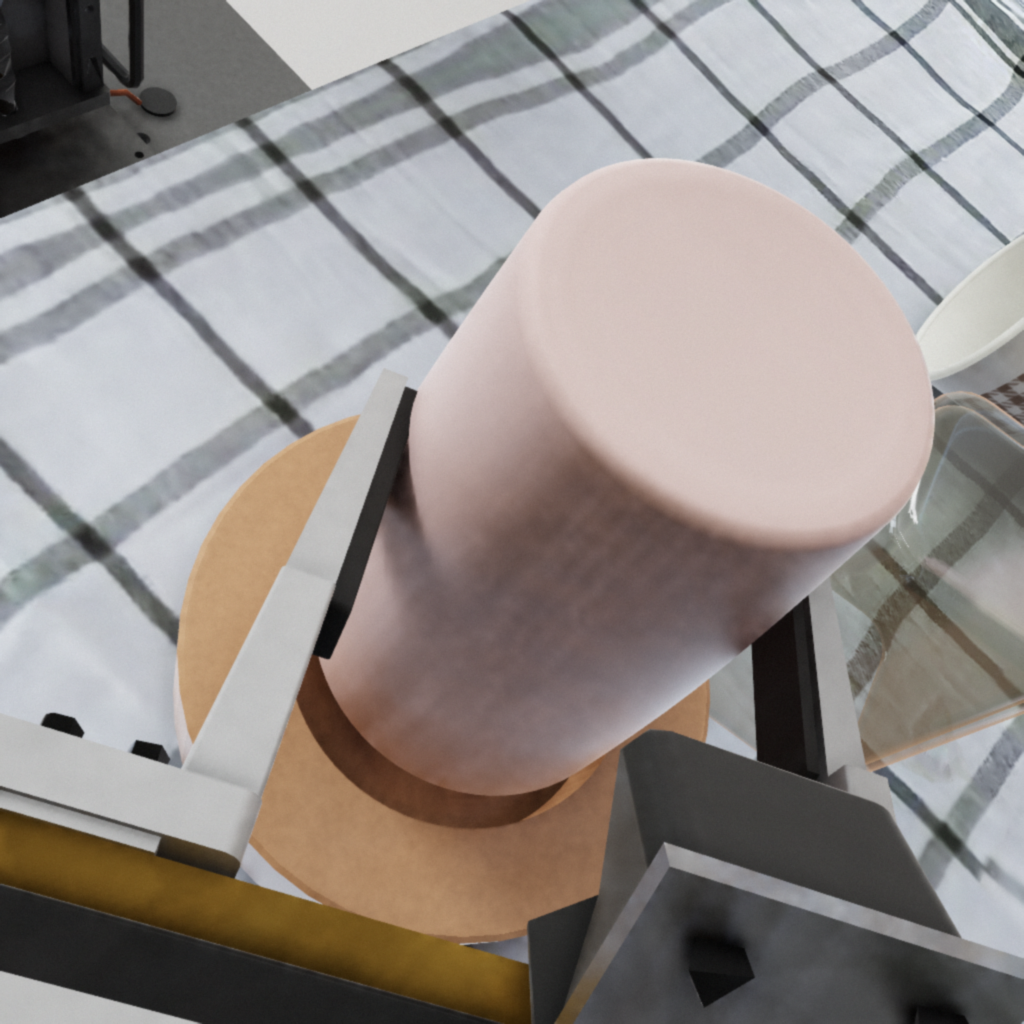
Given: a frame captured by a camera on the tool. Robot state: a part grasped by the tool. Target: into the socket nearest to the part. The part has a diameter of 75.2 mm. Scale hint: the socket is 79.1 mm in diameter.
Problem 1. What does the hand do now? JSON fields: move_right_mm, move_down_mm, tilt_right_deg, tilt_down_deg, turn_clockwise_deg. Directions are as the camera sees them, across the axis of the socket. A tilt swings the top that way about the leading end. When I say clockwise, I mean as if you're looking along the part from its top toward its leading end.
{"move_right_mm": -2.2, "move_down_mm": 3.5, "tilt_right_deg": 0, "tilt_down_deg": 1, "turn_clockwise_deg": 0}
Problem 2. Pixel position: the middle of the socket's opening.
(467, 642)
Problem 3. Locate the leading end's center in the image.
(485, 620)
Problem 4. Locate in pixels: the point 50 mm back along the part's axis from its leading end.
(570, 525)
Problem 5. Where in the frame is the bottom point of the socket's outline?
(463, 828)
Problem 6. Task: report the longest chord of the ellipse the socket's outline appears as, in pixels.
358 px
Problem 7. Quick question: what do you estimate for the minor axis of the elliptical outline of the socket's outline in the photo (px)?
328 px
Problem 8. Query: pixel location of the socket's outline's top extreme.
(471, 484)
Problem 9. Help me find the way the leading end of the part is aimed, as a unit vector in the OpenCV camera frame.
[-0.32, 0.43, 0.84]
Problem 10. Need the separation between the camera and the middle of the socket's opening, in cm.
21.4 cm
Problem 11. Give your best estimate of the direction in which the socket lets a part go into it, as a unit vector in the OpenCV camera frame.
[-0.33, 0.41, 0.85]
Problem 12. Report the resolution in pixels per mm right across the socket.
4.3
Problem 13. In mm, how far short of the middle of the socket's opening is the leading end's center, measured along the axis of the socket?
5.6 mm
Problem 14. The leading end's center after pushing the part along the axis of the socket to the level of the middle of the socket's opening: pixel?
(477, 628)
